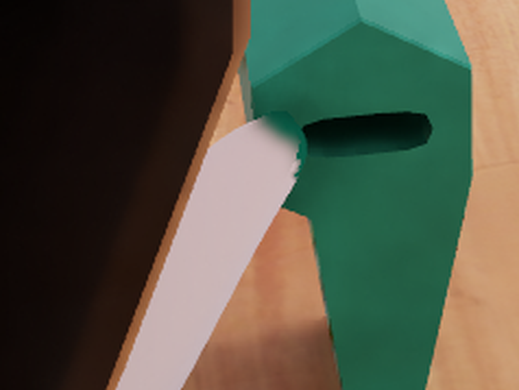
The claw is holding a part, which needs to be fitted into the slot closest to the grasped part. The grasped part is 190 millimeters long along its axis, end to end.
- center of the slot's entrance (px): (365, 134)
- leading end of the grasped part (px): (280, 115)
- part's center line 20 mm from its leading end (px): (235, 183)
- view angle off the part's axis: 23°
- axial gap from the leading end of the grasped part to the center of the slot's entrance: 1.8 mm
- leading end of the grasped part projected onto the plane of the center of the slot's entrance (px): (279, 107)
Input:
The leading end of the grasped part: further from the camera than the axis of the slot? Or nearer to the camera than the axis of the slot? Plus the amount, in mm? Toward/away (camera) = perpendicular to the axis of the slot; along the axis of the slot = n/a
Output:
nearer, 5.7 mm
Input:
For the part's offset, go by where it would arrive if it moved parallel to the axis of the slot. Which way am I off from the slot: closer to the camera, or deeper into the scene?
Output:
Closer to the camera.
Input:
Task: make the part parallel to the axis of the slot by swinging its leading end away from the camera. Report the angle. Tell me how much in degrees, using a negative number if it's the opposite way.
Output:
-11
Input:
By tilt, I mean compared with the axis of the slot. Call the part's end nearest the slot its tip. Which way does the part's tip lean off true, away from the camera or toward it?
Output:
Away
